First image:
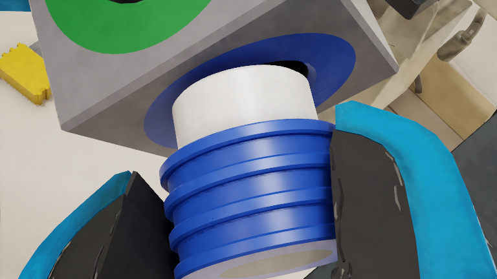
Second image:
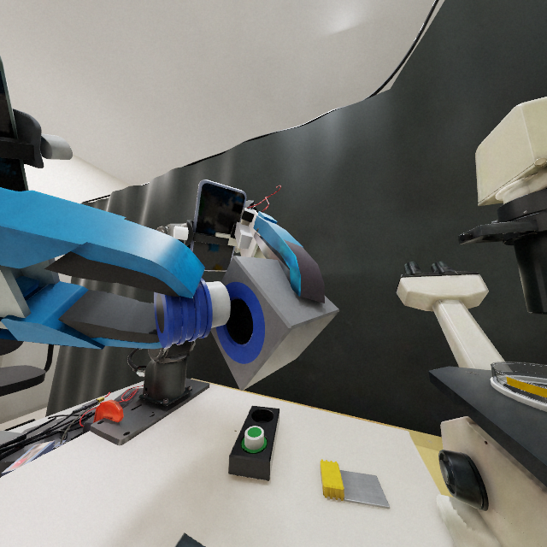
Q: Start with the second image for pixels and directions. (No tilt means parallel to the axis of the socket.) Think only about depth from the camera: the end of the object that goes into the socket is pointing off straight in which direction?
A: Toward the camera
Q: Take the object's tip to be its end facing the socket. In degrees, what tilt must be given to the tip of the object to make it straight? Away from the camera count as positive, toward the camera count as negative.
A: +8°
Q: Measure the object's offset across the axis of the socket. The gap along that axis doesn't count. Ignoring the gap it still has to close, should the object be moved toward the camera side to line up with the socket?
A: Yes
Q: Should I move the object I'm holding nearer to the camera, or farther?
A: I should move it nearer.
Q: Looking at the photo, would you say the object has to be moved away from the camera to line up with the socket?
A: No
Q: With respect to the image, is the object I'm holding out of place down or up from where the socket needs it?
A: up
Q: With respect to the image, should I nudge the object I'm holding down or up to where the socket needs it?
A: down
